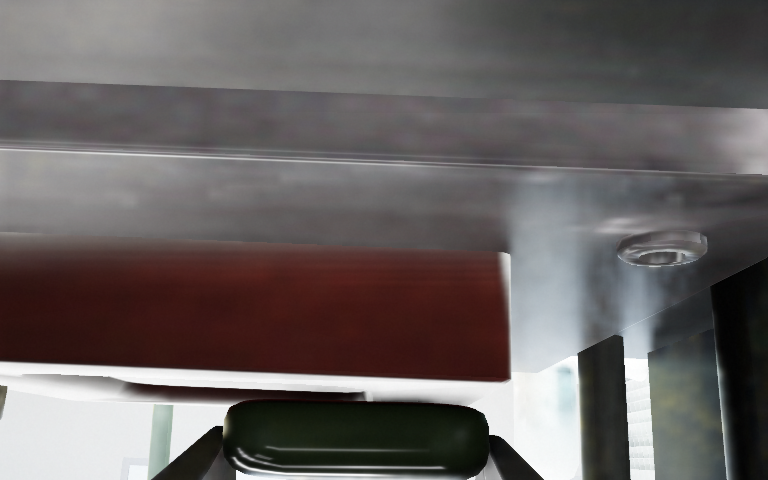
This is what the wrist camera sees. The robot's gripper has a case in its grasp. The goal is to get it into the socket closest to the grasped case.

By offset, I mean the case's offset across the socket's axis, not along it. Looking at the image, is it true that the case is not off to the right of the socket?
No

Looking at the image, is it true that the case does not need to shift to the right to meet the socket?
Yes

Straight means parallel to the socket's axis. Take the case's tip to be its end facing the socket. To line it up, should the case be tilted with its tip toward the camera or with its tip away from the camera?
Tilt it 2.7° with its tip toward the camera.
